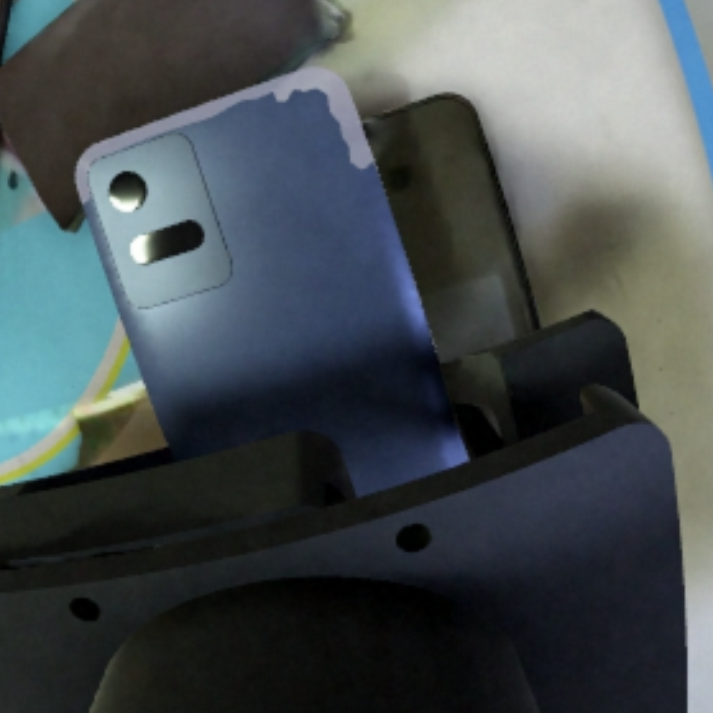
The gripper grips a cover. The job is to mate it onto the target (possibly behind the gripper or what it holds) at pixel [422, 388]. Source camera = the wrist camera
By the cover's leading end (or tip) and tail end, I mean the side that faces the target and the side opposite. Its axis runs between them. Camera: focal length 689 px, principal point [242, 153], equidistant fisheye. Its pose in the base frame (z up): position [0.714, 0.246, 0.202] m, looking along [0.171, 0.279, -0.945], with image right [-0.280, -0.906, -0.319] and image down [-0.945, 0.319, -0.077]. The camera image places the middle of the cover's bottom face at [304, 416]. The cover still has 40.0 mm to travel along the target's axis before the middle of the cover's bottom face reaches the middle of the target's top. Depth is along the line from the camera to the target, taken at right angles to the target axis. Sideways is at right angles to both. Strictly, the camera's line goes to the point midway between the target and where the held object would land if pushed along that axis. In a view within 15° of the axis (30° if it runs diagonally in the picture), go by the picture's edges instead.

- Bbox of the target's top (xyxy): [226, 80, 599, 636]
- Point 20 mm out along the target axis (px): [417, 407]
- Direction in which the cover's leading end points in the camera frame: [0.12, 0.04, 0.99]
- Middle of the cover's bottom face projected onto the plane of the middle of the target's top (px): [335, 379]
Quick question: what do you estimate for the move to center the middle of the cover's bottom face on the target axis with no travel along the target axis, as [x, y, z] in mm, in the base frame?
[-9.8, -25.0, 0.0]
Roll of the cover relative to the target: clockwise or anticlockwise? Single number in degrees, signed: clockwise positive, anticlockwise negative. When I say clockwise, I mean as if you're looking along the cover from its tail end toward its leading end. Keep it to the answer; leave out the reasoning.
-2
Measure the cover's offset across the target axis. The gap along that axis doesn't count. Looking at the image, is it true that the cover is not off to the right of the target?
Yes
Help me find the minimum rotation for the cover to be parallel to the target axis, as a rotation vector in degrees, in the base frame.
[-11, 6, 0]
